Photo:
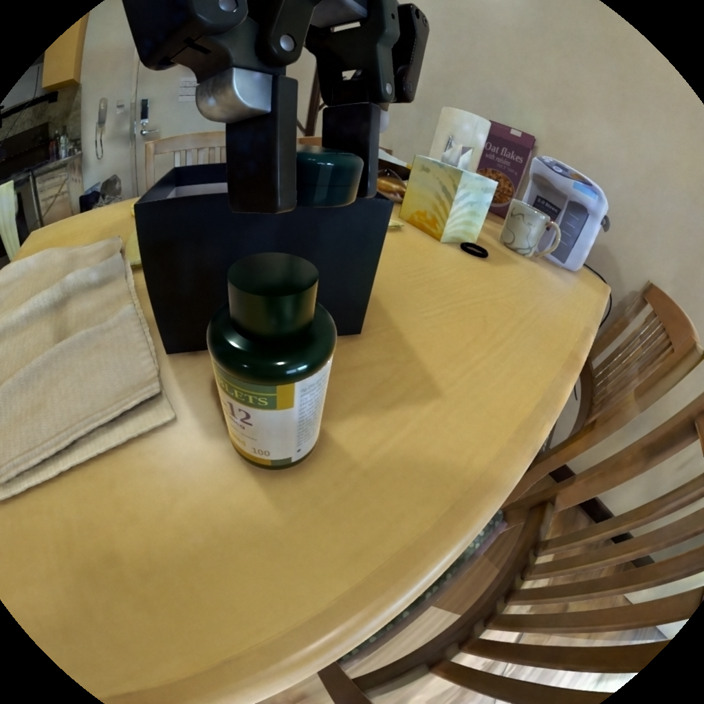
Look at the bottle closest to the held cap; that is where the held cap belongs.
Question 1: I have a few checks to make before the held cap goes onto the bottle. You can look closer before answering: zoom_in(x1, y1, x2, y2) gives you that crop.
zoom_in(70, 70, 350, 350)
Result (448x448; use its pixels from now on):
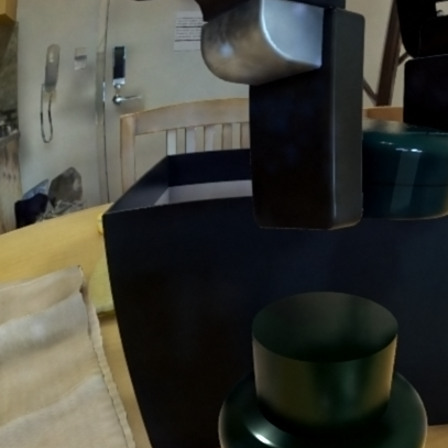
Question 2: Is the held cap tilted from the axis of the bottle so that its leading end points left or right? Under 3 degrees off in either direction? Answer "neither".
neither
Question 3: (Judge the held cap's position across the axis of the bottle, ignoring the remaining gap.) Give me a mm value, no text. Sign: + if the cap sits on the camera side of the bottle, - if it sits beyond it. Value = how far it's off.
-15
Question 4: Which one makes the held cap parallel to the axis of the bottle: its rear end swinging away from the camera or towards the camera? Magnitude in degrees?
0 degrees
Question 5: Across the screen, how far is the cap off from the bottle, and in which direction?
6 mm to the right
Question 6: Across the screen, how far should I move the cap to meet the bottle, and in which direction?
6 mm to the left
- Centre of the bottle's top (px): [325, 322]
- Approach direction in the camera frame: [-0.18, 0.72, 0.67]
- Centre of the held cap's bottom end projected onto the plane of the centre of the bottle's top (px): [355, 292]
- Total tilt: 1 degree
